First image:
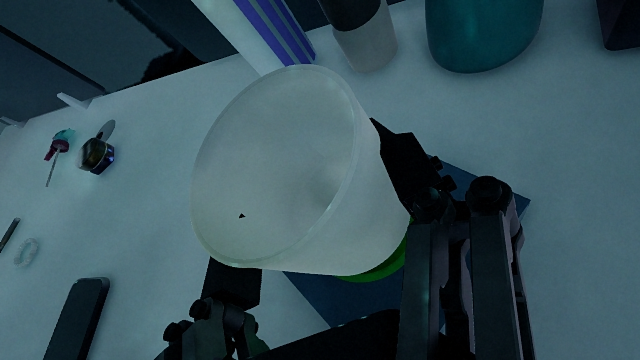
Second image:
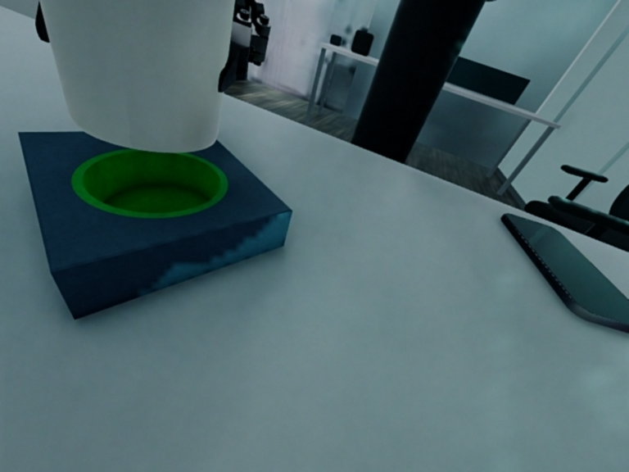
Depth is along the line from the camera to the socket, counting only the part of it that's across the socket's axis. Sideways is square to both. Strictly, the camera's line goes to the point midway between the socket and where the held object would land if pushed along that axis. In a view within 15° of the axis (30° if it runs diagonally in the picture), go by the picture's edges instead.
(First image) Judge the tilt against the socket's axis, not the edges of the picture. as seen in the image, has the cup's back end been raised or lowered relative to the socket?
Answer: it's been lowered.
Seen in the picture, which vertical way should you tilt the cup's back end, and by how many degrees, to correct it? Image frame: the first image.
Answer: Up, 2°
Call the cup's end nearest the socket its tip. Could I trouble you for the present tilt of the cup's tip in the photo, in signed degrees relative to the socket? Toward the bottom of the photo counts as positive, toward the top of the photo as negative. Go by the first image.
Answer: -2°
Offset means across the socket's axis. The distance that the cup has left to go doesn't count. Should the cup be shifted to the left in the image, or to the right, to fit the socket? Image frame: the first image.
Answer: It should be shifted to the left.
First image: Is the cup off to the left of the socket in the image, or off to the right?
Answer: It's off to the right.
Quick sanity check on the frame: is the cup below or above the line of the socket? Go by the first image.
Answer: Below
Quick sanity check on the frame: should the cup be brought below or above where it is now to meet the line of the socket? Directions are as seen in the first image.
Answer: Above
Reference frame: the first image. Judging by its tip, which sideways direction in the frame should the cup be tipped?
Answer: Left
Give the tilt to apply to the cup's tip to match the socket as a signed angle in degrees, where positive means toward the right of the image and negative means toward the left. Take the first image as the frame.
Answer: -2°
